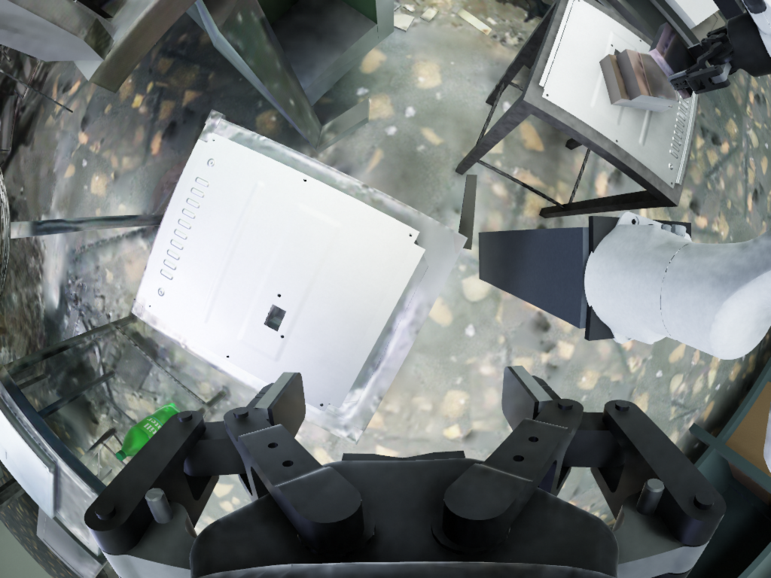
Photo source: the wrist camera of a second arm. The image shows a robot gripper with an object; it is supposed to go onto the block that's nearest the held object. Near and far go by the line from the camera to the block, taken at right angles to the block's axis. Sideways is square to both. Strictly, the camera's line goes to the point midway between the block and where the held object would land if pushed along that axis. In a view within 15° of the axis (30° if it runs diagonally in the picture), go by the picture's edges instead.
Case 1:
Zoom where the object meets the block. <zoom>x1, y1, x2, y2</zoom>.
<zoom>600, 0, 720, 120</zoom>
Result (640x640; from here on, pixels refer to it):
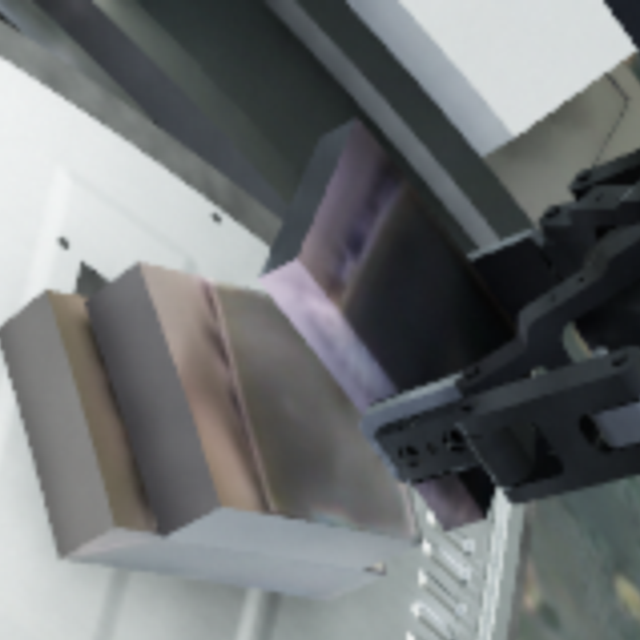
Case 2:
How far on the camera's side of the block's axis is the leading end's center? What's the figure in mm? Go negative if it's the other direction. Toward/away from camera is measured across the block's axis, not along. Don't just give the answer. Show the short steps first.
Leading end at (386, 328), block at (289, 404)
Gap along the axis ≈ 50.5 mm
Pushed straight on, it lands at (278, 391)
Its miss has a component of 2.6 px towards the camera
Scale that way ≈ 2.0 px/mm
Offset = 2.6 / 2.0 = 1.3 mm
=> 1.3
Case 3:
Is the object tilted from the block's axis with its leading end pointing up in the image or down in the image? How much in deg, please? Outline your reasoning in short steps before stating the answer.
Leading end at (386, 328)
10 mm back along its center line: (411, 317)
If it were straight, that would be at (409, 315)
The difference has a component of 3.2 px down in the image
At about 3.95 px/mm, that's 3.2 / 3.95 = 0.8 mm
Its tail end leans asin(0.8 / 10) = 5° that way, so its leading end points up in the image
=> 5 deg up
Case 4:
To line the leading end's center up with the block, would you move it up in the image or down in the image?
Down
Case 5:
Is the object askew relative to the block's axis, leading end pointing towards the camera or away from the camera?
Towards
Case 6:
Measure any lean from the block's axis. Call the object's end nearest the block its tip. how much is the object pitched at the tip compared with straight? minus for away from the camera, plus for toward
+2°
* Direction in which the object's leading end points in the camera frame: [-0.05, -0.19, 0.98]
